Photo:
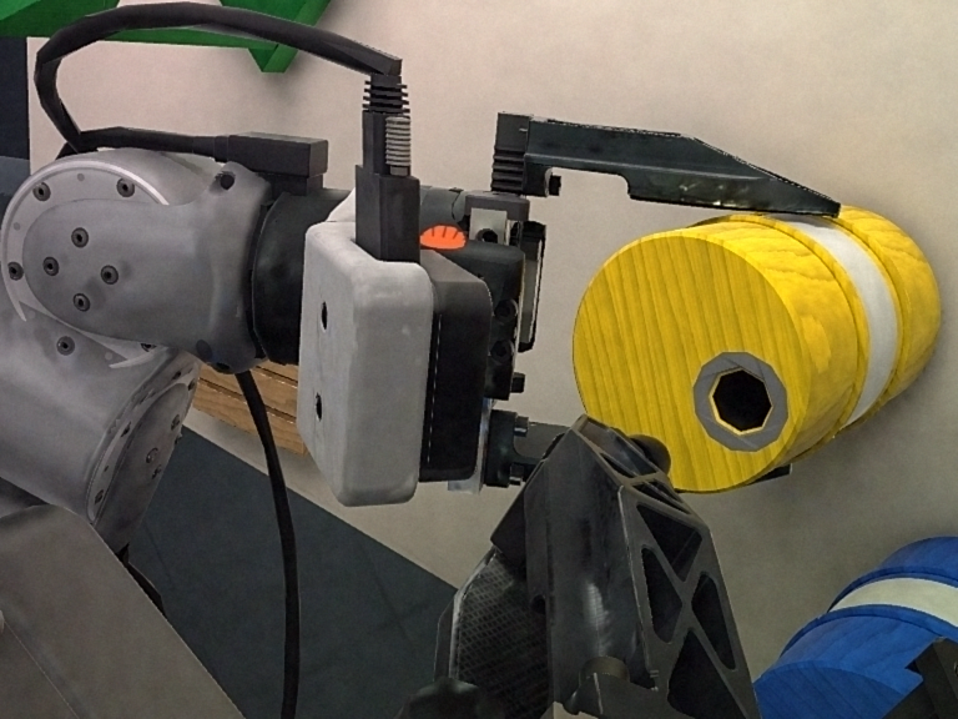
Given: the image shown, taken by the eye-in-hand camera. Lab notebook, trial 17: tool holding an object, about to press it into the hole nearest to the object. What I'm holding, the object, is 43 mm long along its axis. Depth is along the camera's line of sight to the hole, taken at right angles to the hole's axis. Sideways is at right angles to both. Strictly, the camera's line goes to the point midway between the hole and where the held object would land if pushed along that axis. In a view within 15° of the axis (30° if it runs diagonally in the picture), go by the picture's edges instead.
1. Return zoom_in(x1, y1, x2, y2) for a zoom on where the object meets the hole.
zoom_in(570, 290, 820, 540)
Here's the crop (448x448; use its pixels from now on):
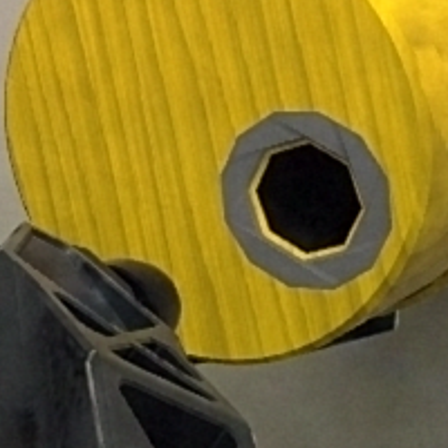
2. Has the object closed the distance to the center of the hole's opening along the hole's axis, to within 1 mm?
No
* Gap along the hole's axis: 29.8 mm
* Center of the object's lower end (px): [143, 302]
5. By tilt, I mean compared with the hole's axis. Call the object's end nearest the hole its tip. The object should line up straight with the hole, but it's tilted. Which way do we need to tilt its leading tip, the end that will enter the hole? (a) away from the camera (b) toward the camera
b
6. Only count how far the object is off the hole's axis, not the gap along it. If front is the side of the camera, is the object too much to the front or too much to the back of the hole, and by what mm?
Too much to the back, 6.7 mm.
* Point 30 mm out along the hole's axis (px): [177, 259]
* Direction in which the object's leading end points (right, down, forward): [0.60, -0.15, 0.78]
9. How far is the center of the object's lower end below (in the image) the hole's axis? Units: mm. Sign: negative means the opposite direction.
2.7
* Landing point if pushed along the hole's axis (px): [270, 241]
